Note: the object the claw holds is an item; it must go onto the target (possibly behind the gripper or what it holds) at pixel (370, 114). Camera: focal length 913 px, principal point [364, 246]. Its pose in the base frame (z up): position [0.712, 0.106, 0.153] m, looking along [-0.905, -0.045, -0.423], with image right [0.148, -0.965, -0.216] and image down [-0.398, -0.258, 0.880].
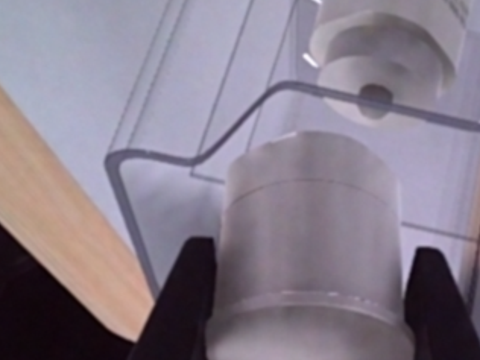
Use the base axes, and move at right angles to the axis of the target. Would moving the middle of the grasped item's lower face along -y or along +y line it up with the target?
-y
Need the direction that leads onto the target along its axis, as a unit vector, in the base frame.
[0.00, 0.00, -1.00]
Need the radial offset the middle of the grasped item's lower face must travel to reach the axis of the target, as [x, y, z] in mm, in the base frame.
[-7.9, -5.4, 0.0]
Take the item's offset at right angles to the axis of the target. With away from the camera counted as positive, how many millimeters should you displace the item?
7.9 mm
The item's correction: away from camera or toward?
Away from the camera.
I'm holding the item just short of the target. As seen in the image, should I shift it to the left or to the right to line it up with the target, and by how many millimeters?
To the right, 5.5 mm
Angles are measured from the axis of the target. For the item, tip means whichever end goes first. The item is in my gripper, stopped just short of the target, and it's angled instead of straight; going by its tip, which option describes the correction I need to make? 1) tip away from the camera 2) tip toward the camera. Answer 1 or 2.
2
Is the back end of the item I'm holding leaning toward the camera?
Yes.
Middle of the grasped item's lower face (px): [313, 186]
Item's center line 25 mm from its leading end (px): [307, 348]
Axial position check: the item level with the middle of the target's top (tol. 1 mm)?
No
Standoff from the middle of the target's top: 19.1 mm
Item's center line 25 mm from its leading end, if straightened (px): [266, 353]
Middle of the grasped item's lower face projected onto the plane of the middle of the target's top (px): [344, 76]
